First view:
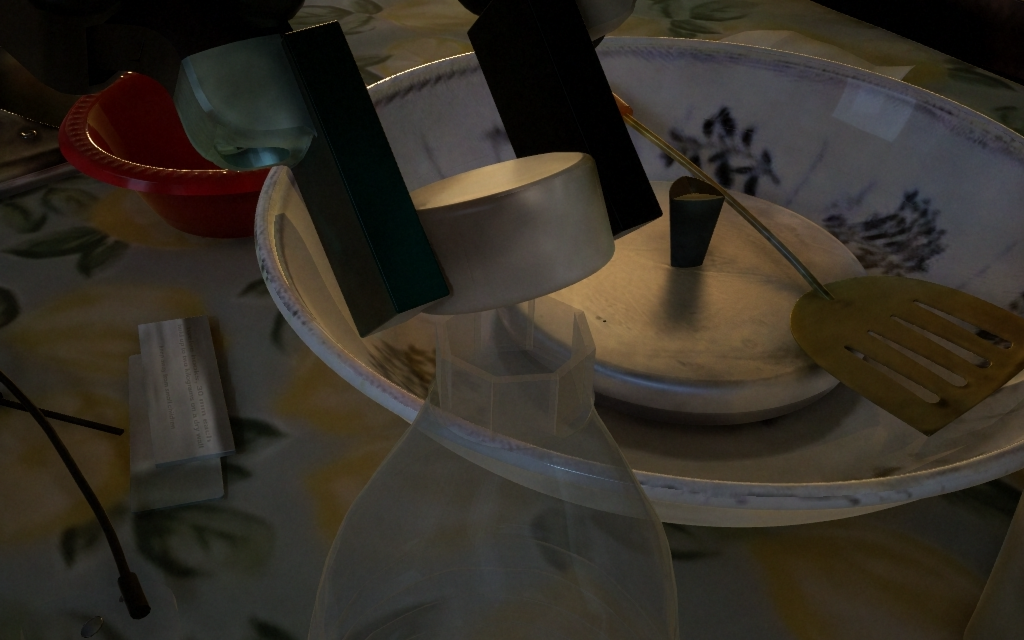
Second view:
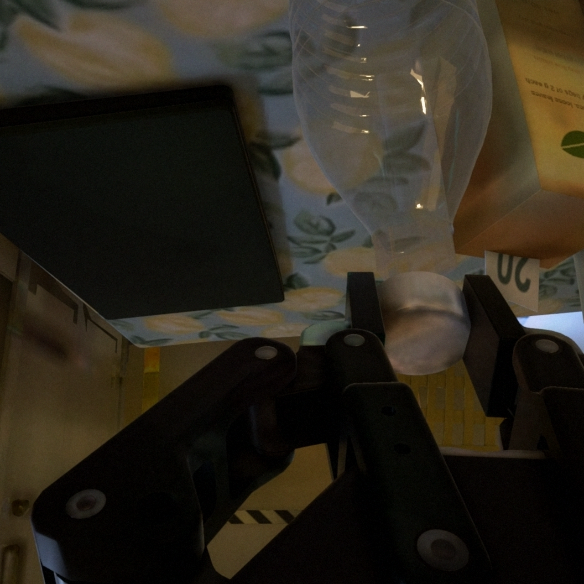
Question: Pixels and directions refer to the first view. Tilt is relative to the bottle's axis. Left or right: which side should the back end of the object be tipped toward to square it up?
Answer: Right
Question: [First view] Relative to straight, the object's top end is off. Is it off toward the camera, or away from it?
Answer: away
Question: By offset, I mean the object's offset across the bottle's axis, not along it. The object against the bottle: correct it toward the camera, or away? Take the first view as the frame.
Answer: away
